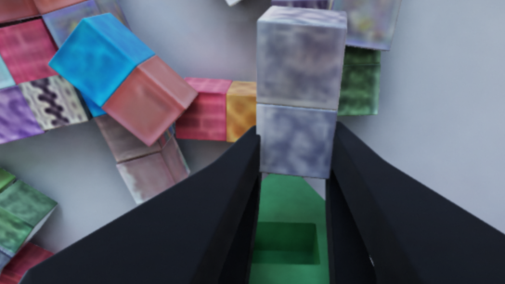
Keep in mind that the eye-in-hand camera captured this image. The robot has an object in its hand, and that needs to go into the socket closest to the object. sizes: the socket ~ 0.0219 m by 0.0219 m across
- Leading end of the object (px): [296, 158]
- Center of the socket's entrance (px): [284, 241]
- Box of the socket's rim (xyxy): [247, 221, 320, 265]
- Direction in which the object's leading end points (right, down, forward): [-0.05, 0.87, 0.49]
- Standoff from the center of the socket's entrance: 30.2 mm
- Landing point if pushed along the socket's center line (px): [291, 242]
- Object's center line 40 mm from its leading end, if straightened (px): [304, 13]
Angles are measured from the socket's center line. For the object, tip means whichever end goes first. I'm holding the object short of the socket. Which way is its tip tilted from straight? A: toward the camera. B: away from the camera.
B
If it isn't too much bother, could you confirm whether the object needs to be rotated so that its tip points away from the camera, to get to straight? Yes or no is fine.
No
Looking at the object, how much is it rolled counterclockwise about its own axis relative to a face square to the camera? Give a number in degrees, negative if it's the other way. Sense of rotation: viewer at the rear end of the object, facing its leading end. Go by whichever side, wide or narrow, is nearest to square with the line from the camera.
-4
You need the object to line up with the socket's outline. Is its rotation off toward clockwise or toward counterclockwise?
It's off toward clockwise.
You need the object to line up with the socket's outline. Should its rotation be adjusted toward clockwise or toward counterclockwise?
It should be adjusted toward counterclockwise.
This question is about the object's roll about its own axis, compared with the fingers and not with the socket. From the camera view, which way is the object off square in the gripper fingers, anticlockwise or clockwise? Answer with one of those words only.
clockwise
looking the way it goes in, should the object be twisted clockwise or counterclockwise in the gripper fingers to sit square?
counterclockwise
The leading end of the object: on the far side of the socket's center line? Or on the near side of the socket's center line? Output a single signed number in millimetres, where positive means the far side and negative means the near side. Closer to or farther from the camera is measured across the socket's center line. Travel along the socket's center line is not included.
-0.4
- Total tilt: 5°
